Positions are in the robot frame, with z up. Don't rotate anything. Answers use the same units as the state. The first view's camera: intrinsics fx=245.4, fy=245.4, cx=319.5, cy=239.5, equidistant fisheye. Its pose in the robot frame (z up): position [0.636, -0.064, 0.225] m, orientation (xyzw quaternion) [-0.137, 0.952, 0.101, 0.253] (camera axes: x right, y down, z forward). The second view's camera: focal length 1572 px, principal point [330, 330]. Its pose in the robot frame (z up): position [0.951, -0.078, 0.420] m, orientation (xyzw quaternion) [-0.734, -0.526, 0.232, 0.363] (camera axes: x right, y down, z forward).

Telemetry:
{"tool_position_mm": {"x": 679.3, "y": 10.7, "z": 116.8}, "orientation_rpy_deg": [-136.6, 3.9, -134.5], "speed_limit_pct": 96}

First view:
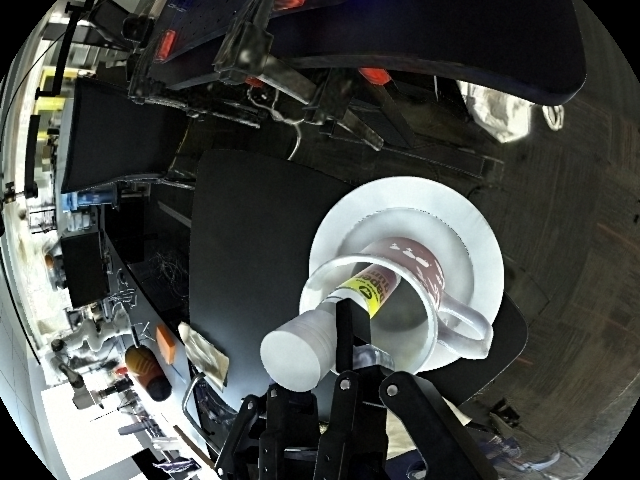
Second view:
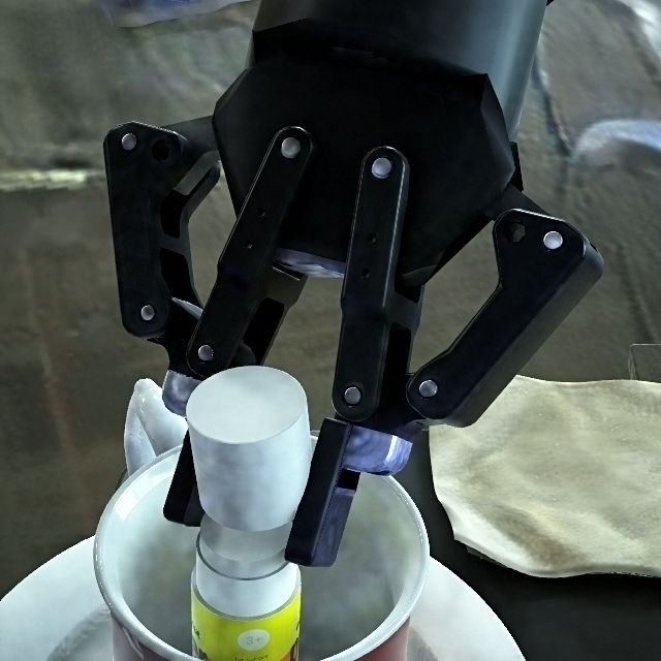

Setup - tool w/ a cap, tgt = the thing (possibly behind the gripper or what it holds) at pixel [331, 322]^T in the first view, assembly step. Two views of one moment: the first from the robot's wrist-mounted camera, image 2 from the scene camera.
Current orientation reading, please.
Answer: [-136.6, 3.9, -134.5]

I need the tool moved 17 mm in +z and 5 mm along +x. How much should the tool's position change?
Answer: {"x": 5.0, "y": 0.0, "z": 17.0}

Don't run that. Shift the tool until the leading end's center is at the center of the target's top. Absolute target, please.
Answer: {"x": 679.7, "y": 7.7, "z": 104.8}
